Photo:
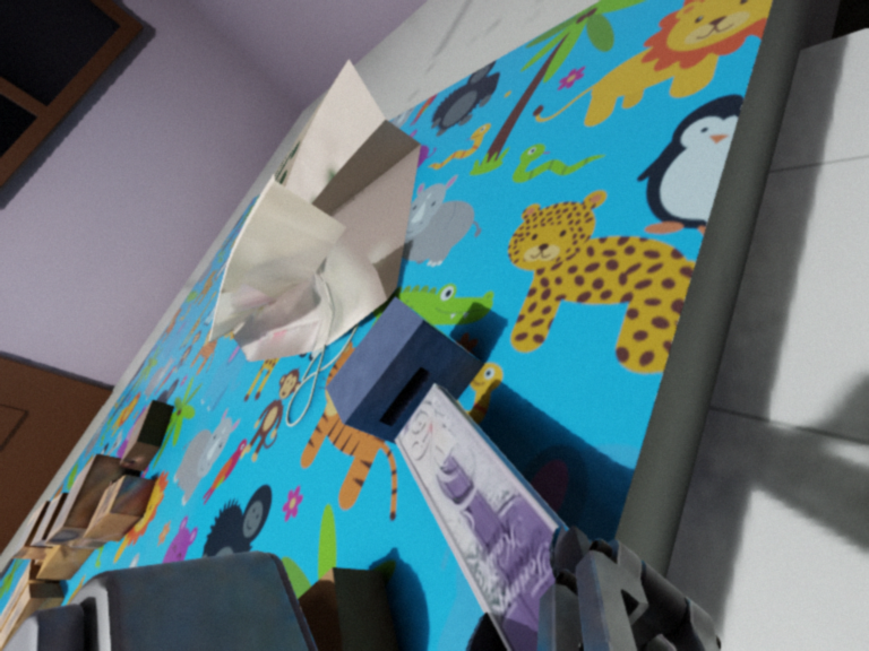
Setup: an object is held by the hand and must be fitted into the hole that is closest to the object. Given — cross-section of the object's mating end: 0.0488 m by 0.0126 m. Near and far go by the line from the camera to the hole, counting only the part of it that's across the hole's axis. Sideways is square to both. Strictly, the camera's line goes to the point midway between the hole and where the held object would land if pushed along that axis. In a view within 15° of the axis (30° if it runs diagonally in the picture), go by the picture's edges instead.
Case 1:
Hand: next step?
Tilt the object's tail end 2° right and 5° away from the camera, pivoting on its leading end. Roll it 3° clockwise, as seen from its tail end. Then guide it straight in.
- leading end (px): [420, 414]
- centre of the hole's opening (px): [405, 397]
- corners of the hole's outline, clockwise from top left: [420, 366], [432, 374], [392, 426], [378, 421]
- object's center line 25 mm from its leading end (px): [434, 435]
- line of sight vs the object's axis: 41°
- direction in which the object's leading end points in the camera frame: [-0.41, -0.35, 0.84]
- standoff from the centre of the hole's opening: 22.6 mm
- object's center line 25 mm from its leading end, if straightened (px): [437, 436]
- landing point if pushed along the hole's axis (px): [406, 396]
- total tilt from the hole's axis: 6°
